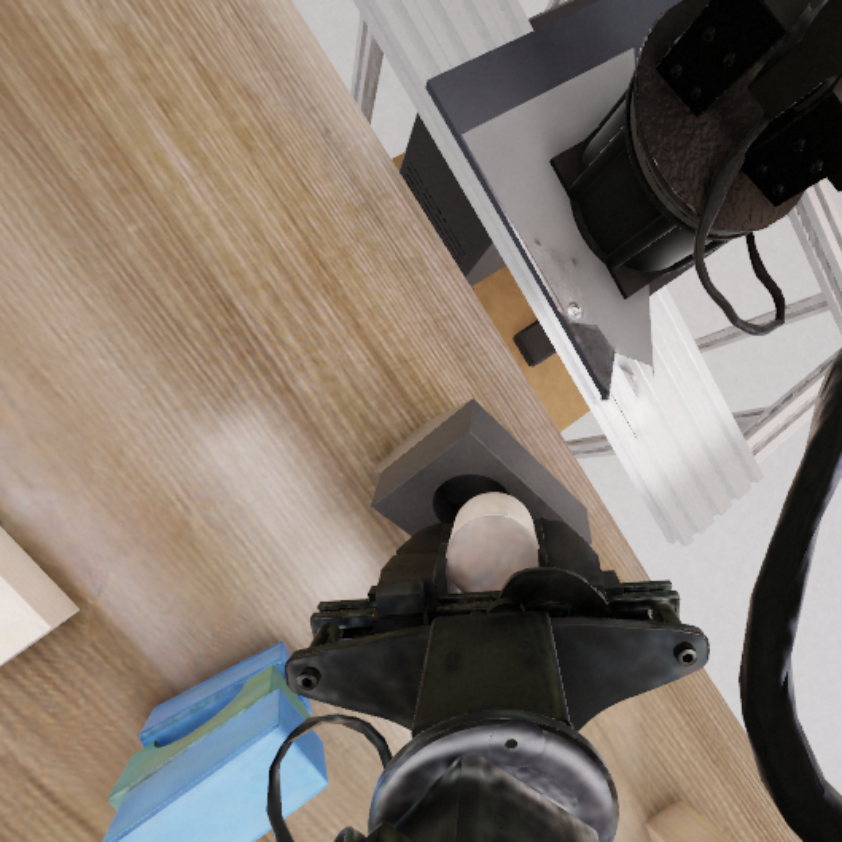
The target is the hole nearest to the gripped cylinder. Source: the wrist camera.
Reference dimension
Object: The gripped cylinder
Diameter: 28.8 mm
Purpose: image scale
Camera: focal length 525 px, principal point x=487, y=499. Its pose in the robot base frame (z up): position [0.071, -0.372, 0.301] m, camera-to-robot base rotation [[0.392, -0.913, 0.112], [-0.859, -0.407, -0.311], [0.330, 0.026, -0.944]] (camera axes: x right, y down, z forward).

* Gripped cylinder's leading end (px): x=493, y=530
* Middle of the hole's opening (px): x=472, y=505
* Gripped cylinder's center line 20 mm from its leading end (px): x=493, y=548
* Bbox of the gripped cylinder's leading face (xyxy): [454, 492, 533, 568]
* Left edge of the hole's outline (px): x=432, y=503
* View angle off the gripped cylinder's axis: 16.9 degrees
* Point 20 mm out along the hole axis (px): x=469, y=544
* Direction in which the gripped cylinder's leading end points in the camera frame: [0.02, -0.23, 0.97]
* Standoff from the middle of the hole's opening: 11.4 mm
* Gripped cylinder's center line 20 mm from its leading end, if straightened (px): x=492, y=573
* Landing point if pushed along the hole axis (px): x=494, y=509
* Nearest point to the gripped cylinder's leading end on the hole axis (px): x=470, y=527

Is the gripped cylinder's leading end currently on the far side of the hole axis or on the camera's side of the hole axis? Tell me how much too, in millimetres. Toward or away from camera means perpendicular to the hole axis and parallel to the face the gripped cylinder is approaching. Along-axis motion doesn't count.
1.2 mm to the far side

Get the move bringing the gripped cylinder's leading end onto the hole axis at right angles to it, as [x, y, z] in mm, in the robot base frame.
[-2.0, 8.0, -2.0]

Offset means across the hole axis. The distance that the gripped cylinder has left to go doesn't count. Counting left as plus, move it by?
8.4 mm

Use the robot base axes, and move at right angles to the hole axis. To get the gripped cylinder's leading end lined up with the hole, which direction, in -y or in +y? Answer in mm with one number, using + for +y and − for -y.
+8.0

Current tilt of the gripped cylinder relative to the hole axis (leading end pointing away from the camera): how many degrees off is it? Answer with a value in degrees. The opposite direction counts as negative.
+27.3

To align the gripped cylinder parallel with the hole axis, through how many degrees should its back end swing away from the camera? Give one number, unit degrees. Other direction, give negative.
+27.3

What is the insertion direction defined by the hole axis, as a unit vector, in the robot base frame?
[0.69, 0.00, -0.72]
